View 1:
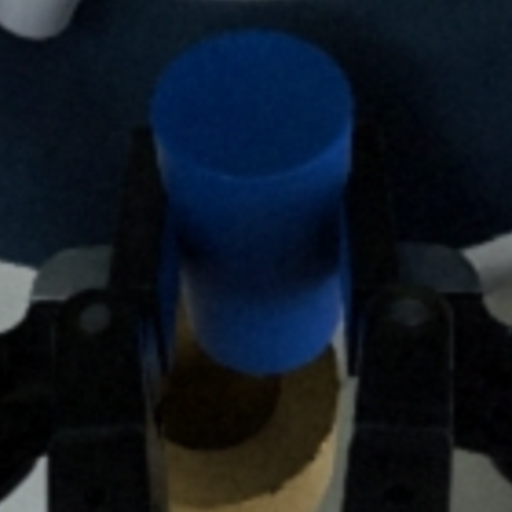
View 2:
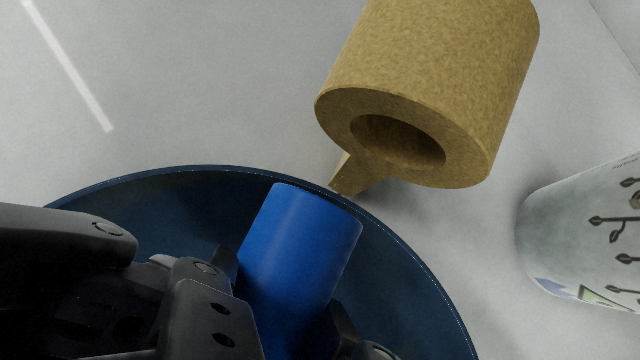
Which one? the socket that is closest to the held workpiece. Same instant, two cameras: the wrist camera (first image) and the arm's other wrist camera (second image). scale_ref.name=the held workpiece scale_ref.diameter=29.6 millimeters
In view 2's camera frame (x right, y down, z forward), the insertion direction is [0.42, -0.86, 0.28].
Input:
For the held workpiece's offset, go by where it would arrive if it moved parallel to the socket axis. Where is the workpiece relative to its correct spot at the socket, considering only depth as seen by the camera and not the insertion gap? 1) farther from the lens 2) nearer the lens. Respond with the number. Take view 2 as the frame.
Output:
1

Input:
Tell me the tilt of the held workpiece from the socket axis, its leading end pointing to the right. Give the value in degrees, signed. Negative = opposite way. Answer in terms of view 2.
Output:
+1

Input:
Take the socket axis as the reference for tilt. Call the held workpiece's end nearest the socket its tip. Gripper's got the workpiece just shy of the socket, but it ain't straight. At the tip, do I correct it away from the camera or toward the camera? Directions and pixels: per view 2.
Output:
Away

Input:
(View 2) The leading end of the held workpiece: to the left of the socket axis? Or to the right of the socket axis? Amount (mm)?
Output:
13.6 mm left

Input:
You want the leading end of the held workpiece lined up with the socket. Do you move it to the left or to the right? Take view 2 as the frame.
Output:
right
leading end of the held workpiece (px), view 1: [264, 307]
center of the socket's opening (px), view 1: [208, 382]
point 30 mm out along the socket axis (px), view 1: [195, 324]
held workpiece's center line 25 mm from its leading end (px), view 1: [259, 235]
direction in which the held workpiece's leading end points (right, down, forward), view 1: [0.01, 0.68, 0.73]
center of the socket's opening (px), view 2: [396, 144]
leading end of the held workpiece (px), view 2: [318, 205]
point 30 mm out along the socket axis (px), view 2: [357, 230]
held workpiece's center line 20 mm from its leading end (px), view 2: [288, 266]
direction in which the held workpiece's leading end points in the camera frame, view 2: [0.43, -0.88, 0.21]
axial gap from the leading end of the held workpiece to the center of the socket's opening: 27.7 mm
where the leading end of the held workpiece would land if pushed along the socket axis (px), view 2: [355, 128]
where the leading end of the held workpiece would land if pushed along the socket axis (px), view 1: [268, 362]
